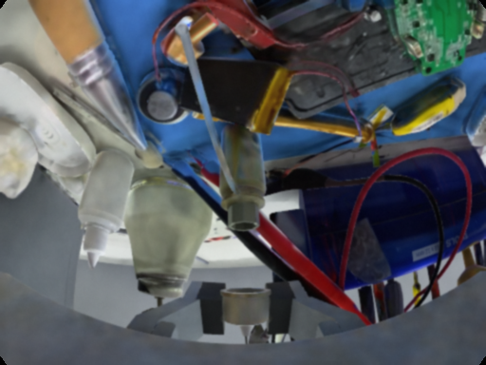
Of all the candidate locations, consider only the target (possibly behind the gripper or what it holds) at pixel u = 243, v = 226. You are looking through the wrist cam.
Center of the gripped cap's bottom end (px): [245, 290]
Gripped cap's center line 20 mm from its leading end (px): [245, 337]
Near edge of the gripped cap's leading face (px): [245, 293]
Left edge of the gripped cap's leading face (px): [220, 290]
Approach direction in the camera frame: [-0.03, -0.86, 0.51]
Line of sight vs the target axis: 72°
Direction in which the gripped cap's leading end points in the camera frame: [-0.01, -0.92, 0.39]
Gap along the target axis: 27.5 mm
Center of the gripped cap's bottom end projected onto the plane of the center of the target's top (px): [243, 225]
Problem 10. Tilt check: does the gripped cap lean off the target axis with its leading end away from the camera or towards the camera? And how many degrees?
Towards, 7°
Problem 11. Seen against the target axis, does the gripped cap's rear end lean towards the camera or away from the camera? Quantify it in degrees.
Away, 7°
